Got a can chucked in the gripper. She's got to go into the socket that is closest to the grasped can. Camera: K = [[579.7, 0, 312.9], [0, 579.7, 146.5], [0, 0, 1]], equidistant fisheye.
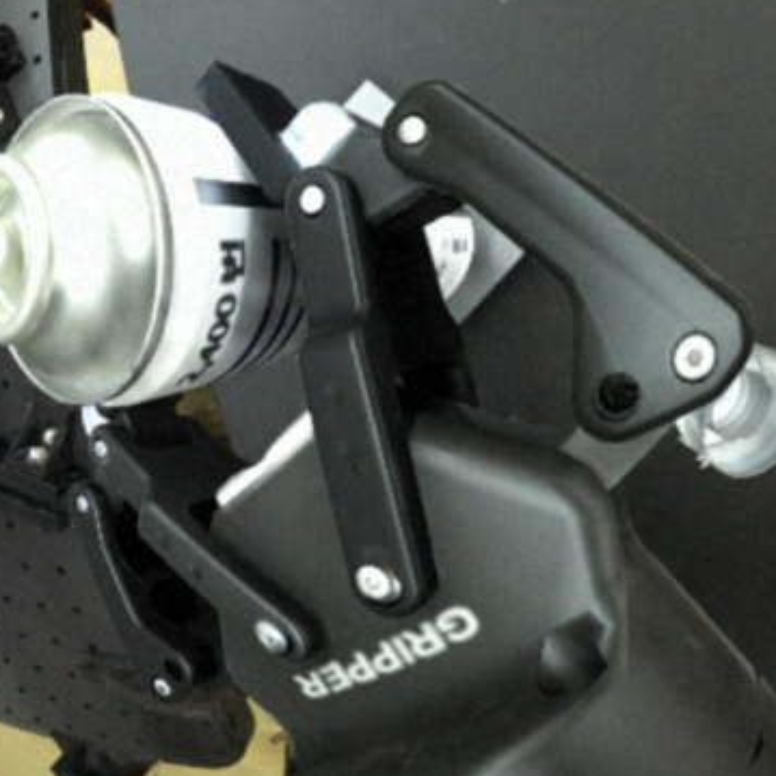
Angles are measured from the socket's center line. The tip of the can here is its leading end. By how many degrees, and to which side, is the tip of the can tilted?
20° to the right
